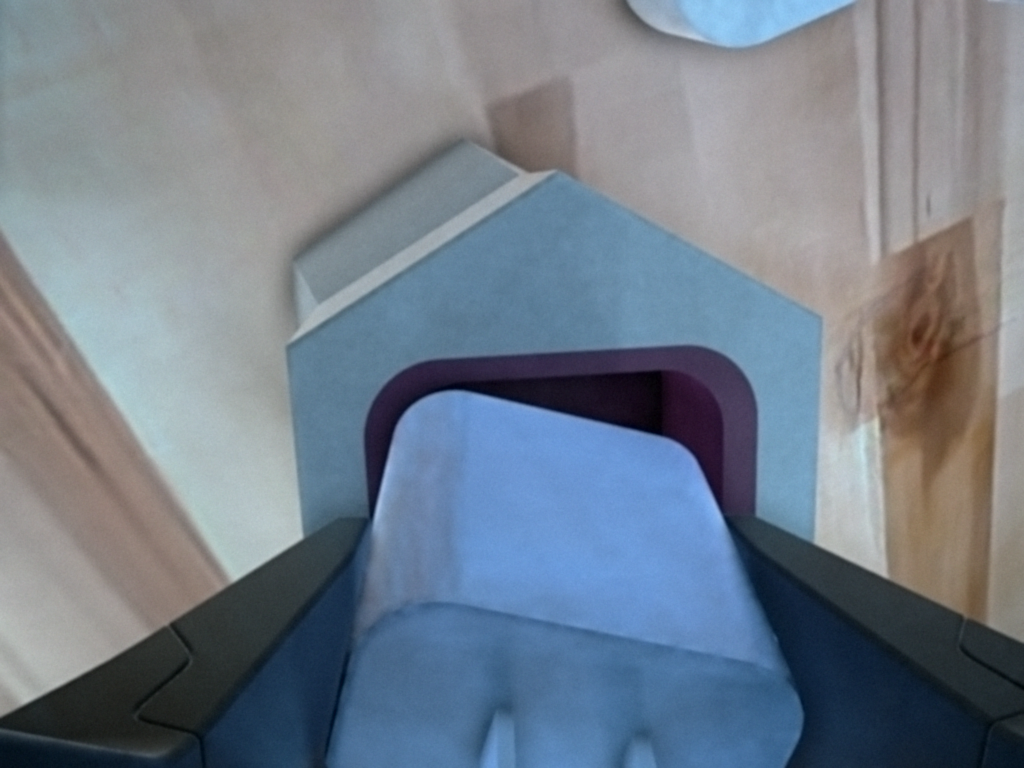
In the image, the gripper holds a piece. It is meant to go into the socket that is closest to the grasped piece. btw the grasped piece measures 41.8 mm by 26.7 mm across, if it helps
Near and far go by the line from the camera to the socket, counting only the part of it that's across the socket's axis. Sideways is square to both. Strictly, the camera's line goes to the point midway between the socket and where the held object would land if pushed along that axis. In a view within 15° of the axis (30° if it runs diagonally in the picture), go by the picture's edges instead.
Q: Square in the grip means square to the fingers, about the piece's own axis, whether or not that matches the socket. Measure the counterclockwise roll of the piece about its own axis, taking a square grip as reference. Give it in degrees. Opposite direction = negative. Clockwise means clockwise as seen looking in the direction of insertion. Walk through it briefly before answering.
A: Across its leading end, its midline runs from (386, 467) to (685, 532)
Square in the fingers, that would run from (383, 500) to (693, 500)
So it's rolled about 14° clockwise
Answer: -14
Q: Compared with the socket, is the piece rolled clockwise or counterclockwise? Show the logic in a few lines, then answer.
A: Across its leading end, its midline runs from (386, 467) to (685, 532)
Matched to the socket, that would run from (383, 505) to (694, 495)
So it's rolled about 16° clockwise
Answer: Clockwise
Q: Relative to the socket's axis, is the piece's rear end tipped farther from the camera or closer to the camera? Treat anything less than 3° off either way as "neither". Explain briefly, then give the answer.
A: Leading end at (539, 500)
30 mm back along its center line: (554, 651)
If it were straight, that would be at (579, 600)
The difference has a component of 39.6 px farther from the camera
At about 8.84 px/mm, that's 39.6 / 8.84 = 4.5 mm
Its rear end leans asin(4.5 / 30) = 9° that way, so its leading end points closer to the camera
Answer: Farther
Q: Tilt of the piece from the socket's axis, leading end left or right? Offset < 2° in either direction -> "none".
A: Right
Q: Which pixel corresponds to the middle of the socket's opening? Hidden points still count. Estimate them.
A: (566, 481)
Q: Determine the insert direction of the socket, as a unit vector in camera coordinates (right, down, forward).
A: [-0.11, -0.21, 0.97]
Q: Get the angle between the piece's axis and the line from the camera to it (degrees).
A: 31°
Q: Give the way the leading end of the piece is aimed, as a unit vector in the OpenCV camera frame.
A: [-0.03, -0.40, 0.91]
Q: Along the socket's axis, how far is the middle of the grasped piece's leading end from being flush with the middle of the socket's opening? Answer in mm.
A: 6.6 mm
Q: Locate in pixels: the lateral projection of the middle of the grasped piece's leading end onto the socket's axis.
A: (574, 497)
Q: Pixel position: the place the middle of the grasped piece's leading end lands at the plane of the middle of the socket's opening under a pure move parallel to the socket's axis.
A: (532, 484)
